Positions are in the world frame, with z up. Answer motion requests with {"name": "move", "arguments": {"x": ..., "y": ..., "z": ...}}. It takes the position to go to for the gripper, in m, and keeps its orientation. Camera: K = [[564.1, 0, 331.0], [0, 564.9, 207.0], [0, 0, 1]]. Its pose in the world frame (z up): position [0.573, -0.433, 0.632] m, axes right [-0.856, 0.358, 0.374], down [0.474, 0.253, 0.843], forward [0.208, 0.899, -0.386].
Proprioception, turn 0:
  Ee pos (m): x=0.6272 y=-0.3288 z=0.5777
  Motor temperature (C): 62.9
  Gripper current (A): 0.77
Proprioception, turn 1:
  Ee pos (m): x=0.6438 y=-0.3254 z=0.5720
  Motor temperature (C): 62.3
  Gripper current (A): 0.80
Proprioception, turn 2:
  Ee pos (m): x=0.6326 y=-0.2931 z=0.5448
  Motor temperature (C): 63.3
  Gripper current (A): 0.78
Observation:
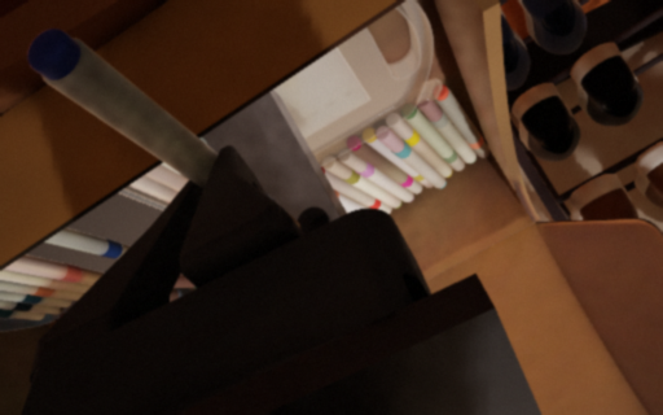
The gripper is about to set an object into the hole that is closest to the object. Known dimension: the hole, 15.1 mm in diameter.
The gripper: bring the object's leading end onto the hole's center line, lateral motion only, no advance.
{"name": "move", "arguments": {"x": 0.6287, "y": -0.2931, "z": 0.5385}}
